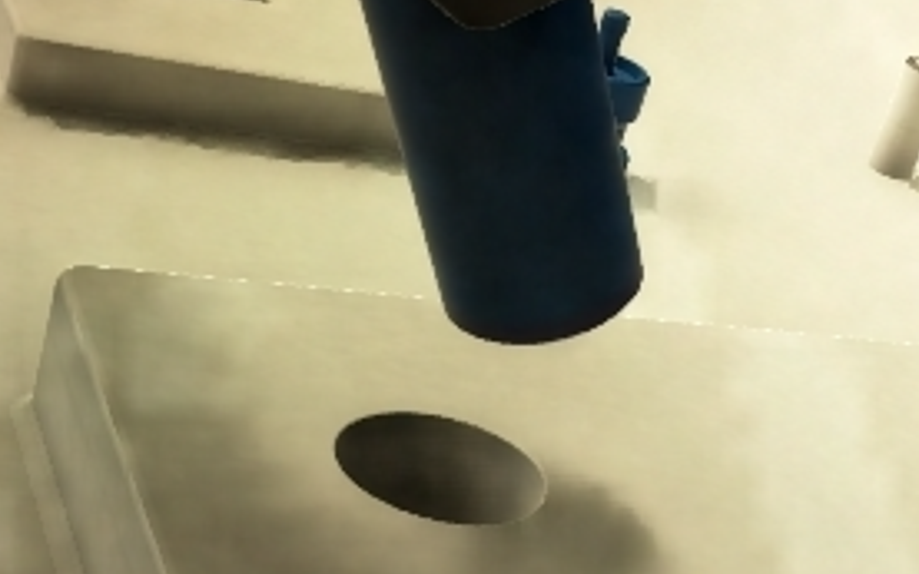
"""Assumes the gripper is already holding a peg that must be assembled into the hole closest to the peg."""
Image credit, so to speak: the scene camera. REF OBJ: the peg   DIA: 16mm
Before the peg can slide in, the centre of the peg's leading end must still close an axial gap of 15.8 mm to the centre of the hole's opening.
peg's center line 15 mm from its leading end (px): (508, 130)
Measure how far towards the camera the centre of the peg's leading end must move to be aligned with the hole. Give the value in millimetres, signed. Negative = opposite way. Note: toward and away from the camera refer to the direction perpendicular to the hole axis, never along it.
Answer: 4
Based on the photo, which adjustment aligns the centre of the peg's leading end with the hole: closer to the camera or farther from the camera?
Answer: closer
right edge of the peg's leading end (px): (643, 285)
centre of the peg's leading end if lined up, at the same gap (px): (494, 297)
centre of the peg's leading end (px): (544, 288)
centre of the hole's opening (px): (443, 465)
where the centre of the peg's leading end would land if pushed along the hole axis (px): (493, 452)
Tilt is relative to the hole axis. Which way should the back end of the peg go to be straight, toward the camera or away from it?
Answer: Away from the camera, by 14°.
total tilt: 28°
